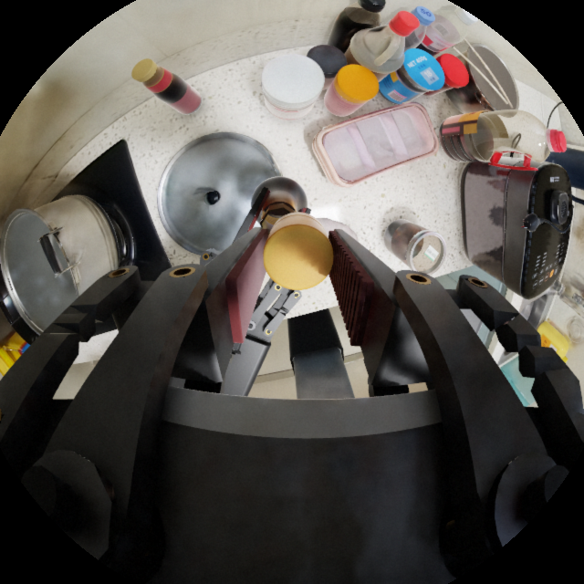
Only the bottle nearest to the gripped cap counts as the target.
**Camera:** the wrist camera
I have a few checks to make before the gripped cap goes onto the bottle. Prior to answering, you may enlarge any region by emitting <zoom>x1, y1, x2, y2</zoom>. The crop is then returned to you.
<zoom>220, 170, 350, 300</zoom>
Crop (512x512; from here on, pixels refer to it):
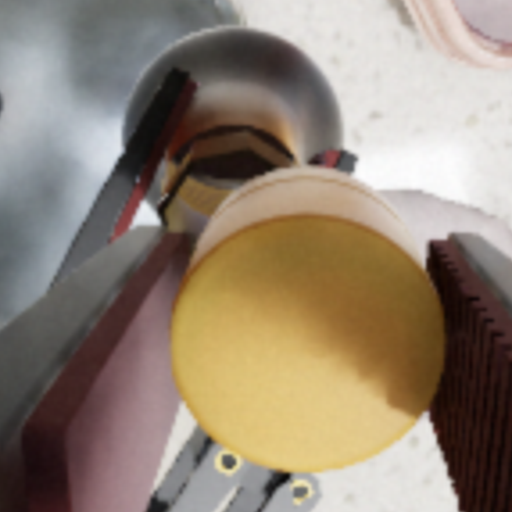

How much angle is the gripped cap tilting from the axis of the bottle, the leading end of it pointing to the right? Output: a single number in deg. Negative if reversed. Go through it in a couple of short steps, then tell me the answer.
Leading end at (306, 271)
30 mm back along its center line: (306, 347)
If it were straight, that would be at (326, 335)
The difference has a component of 19.6 px to the left
At about 8.31 px/mm, that's 19.6 / 8.31 = 2.4 mm
Its rear end leans asin(2.4 / 30) = 5° that way, so its leading end points to the right
So: 5

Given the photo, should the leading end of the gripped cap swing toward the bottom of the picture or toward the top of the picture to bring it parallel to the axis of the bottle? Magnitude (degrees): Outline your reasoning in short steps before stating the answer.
Leading end at (306, 271)
30 mm back along its center line: (306, 347)
If it were straight, that would be at (326, 335)
The difference has a component of 11.9 px toward the bottom of the picture
At about 7.85 px/mm, that's 11.9 / 7.85 = 1.5 mm
Its rear end leans asin(1.5 / 30) = 3° that way, so its leading end points toward the top of the picture
So: 3 degrees down

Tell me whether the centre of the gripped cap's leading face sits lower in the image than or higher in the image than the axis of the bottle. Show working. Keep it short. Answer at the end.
Leading end at (306, 271), bottle at (234, 223)
Gap along the axis ≈ 30.2 mm
Pushed straight on, it lands at (292, 230)
Its miss has a component of 8.1 px toward the bottom of the picture
Scale that way ≈ 5.31 px/mm
Offset = 8.1 / 5.31 = 1.5 mm
So: Lower

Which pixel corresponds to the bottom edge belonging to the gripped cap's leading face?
(305, 371)

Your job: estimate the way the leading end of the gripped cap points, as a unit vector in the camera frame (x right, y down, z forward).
[0.02, -0.51, 0.86]

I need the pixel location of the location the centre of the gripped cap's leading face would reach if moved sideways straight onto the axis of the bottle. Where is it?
(235, 263)
